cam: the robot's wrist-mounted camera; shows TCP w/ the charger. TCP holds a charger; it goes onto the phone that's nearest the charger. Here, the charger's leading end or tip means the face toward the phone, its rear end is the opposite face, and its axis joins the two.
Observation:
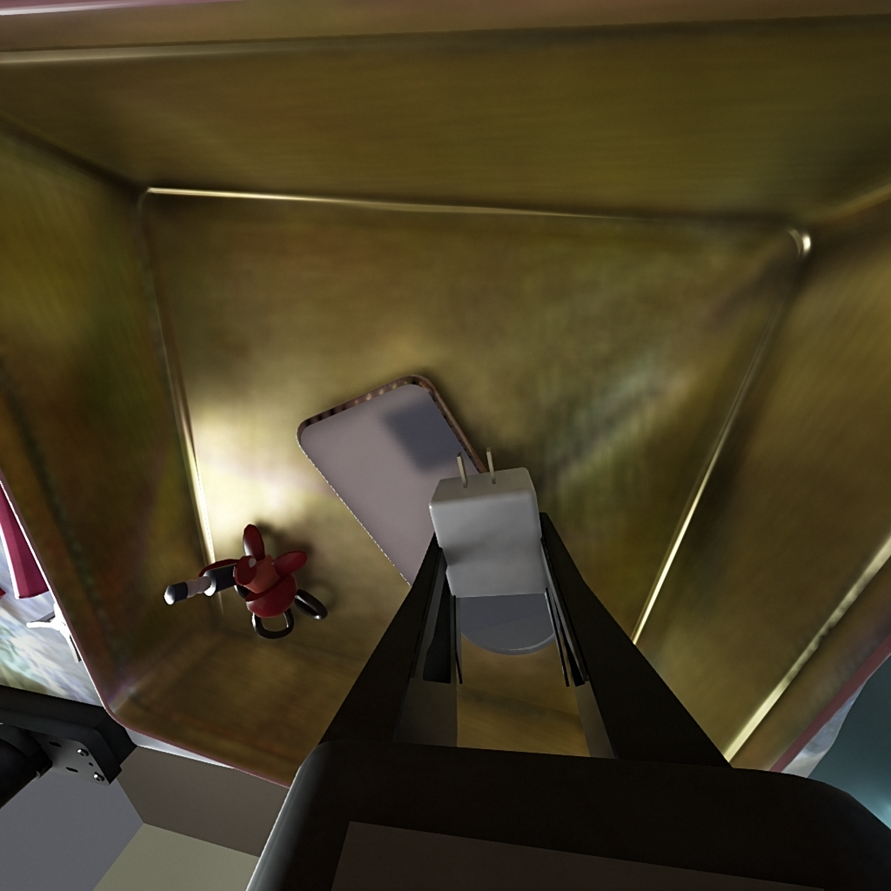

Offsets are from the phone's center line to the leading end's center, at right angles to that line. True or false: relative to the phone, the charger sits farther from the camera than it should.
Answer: False

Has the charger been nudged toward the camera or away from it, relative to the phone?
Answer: Toward it

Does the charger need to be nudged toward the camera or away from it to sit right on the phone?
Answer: Away from it

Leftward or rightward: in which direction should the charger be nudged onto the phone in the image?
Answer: Leftward
